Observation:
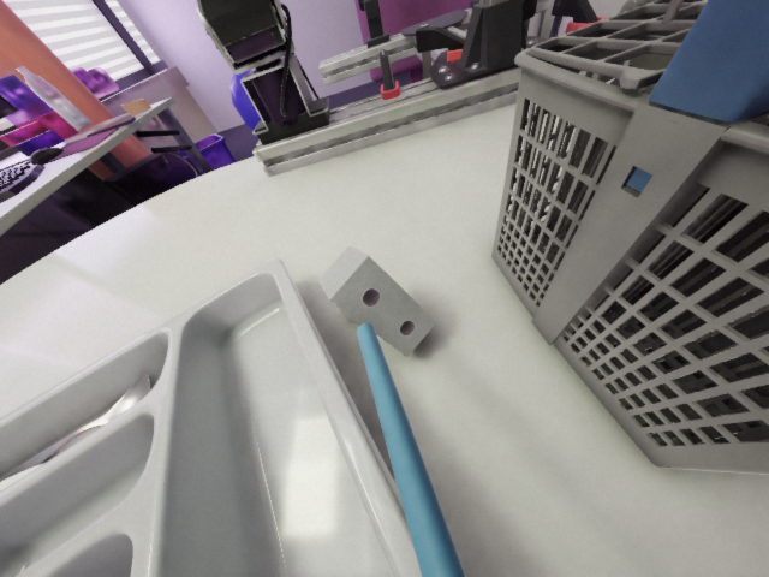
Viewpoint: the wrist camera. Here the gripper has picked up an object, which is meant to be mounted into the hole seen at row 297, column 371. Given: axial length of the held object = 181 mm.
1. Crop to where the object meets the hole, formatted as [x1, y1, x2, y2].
[310, 280, 440, 410]
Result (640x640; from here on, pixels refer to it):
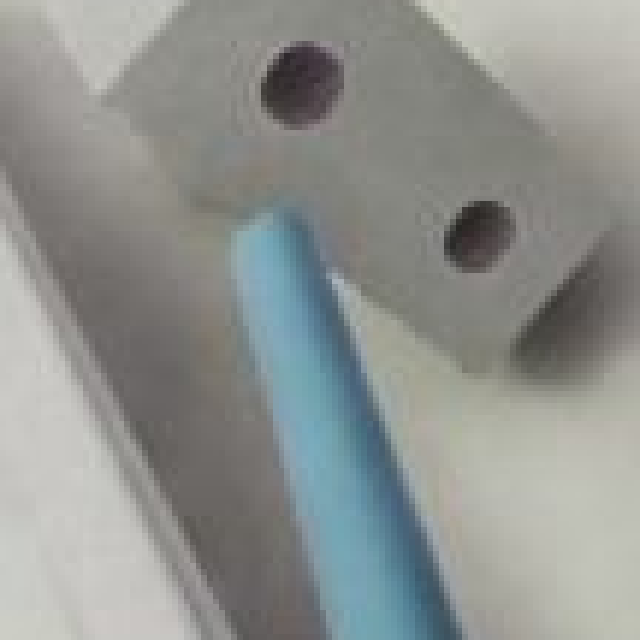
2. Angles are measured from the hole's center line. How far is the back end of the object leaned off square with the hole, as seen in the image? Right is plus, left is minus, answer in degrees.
-9°
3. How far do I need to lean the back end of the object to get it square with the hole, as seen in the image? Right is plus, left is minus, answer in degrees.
9°
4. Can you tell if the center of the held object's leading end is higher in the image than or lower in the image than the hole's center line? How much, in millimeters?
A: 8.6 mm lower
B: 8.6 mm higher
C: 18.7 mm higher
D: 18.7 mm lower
A
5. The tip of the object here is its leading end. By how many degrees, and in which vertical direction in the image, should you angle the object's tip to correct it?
5° down
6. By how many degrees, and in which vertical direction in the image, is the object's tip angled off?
5° up
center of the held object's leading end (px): (271, 243)
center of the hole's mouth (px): (303, 87)
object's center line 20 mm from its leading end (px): (317, 387)
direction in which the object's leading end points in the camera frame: [-0.25, -0.39, 0.89]
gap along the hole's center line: 15.0 mm
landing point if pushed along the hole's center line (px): (223, 178)
